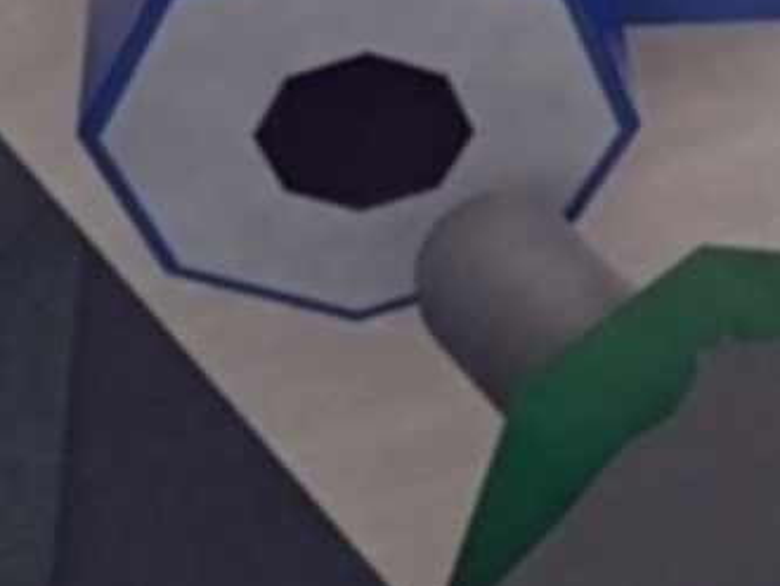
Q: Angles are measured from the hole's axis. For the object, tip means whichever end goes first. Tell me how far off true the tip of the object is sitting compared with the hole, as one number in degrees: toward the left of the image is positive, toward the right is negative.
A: 23°
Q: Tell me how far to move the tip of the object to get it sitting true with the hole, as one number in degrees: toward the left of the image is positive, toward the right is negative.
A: -23°
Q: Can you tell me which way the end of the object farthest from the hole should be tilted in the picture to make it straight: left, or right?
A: Left
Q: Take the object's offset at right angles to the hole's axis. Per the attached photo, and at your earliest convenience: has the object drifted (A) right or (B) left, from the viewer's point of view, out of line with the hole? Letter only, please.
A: A
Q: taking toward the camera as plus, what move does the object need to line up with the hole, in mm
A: +1.7 mm
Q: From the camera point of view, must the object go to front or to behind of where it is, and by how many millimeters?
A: To front, 1.7 mm
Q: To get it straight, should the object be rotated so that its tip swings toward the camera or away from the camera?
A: Toward the camera
